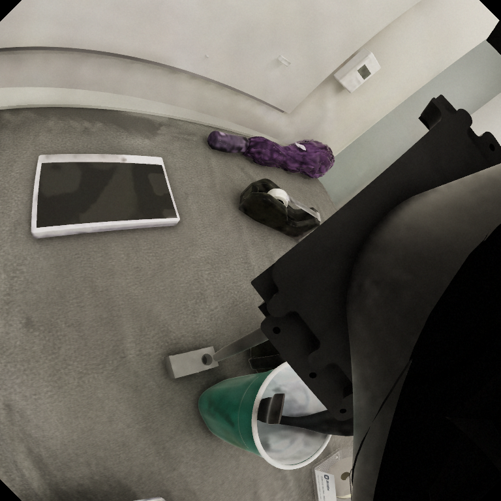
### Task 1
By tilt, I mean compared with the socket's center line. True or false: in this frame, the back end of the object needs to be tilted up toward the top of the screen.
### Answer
False

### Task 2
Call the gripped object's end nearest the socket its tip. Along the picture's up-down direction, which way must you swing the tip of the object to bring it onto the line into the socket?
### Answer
Upward

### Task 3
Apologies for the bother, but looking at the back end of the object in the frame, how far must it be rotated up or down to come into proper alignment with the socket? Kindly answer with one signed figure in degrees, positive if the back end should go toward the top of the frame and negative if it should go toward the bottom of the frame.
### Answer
-10.6°

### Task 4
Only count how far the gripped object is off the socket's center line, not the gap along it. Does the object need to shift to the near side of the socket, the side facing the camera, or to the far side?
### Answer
near

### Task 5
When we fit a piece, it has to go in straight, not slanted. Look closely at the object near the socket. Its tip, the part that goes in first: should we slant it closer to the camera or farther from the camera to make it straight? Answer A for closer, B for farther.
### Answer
B

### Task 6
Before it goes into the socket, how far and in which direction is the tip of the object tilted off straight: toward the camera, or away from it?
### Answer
6.1° toward the camera

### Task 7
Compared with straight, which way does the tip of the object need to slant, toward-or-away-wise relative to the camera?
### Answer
Away from the camera
